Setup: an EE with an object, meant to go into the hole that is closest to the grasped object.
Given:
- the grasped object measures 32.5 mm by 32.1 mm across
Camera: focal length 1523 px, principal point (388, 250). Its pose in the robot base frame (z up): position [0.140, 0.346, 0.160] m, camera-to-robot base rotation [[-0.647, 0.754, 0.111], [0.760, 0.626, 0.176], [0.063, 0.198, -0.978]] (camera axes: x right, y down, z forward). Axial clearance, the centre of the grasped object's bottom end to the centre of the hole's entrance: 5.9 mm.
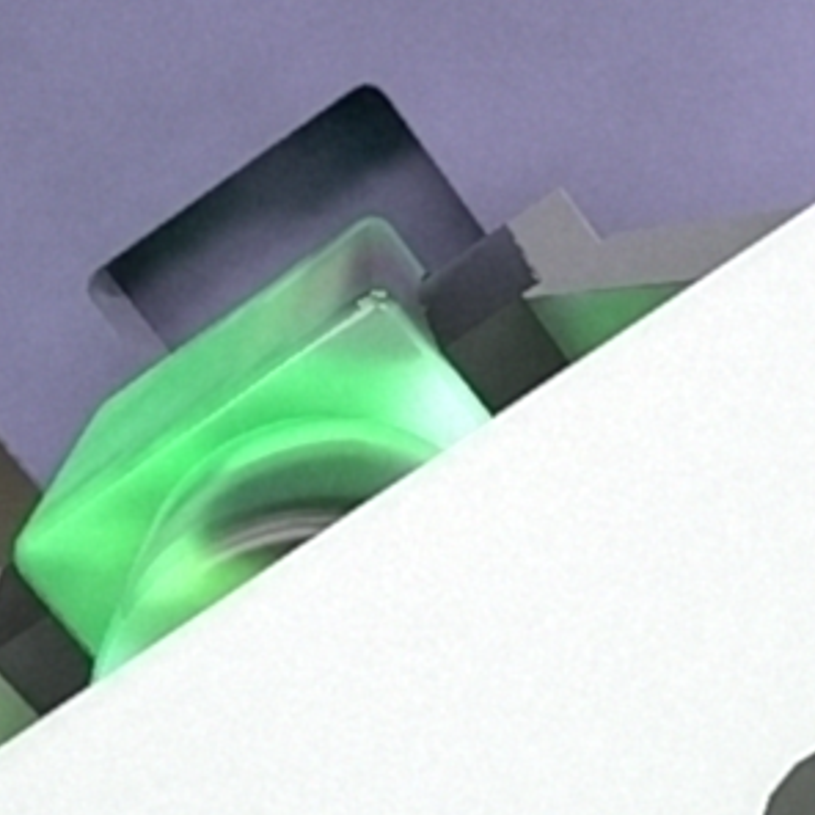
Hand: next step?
Swing the object's tail end 3° to the right, pivoting on its leading end. Move the object 10 mm nearer to the camera. Then guide it straight in.

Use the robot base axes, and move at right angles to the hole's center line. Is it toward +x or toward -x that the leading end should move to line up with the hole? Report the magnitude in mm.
8 mm -x

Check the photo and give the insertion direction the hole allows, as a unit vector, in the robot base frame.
[0.00, 0.00, -1.00]

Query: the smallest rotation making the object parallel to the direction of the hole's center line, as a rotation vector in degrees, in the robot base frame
[-3, -1, 0]

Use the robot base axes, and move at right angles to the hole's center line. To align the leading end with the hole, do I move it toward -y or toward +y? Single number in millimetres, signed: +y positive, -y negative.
-7
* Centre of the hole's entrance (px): (330, 321)
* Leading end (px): (339, 447)
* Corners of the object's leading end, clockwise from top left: (90, 412), (374, 202), (585, 482), (306, 679)
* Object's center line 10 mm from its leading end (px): (337, 483)
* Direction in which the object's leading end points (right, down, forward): [-0.02, -0.18, 0.98]
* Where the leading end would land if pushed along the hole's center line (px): (337, 427)
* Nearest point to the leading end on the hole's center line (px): (332, 337)
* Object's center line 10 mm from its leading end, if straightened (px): (343, 486)
